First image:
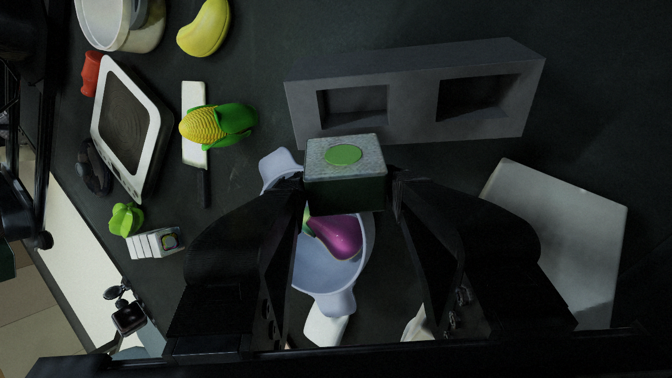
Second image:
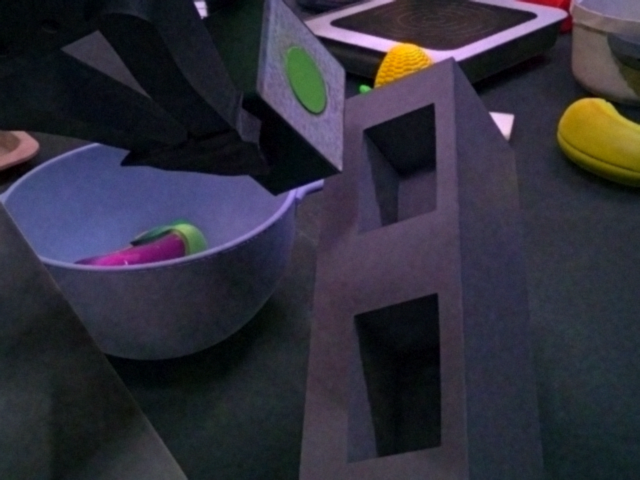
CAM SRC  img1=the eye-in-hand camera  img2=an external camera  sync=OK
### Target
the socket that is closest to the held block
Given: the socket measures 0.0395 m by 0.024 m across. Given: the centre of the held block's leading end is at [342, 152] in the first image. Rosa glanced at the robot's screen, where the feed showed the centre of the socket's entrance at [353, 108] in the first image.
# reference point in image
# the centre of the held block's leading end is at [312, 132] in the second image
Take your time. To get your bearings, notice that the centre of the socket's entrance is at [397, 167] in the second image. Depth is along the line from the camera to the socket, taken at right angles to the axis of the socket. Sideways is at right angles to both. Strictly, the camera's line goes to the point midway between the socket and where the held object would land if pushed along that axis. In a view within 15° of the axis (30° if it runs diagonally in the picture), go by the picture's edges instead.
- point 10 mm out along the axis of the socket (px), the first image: [353, 116]
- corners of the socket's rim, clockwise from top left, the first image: [315, 90], [389, 83], [389, 125], [321, 130]
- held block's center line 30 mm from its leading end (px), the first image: [346, 186]
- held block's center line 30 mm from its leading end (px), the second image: [247, 70]
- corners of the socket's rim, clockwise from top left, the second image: [362, 130], [435, 102], [437, 209], [357, 235]
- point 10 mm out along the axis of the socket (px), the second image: [379, 145]
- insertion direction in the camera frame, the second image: [0.53, 0.53, 0.66]
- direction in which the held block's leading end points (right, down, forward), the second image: [0.55, 0.45, 0.71]
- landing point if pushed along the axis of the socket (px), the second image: [343, 168]
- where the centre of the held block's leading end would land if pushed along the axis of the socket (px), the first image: [344, 137]

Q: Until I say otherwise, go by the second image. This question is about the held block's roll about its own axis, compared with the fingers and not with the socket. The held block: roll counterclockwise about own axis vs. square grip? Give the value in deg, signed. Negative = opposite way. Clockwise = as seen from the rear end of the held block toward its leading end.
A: 3

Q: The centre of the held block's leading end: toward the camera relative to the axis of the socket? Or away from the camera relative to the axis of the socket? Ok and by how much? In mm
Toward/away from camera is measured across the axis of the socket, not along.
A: away, 15 mm

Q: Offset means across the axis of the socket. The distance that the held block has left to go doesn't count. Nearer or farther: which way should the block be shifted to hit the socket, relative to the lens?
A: Nearer

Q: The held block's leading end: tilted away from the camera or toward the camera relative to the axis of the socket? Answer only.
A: away

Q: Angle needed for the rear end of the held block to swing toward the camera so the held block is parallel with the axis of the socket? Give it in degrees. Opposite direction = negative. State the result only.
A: -5

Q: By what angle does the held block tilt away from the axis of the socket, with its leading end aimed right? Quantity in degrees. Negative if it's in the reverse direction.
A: 4

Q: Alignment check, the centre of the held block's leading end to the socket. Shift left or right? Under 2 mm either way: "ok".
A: right

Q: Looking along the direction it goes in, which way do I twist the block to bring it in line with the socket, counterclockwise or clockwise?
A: Twist it 2° counterclockwise.

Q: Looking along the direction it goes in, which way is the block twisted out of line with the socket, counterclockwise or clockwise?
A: It's twisted 2° clockwise out of line.
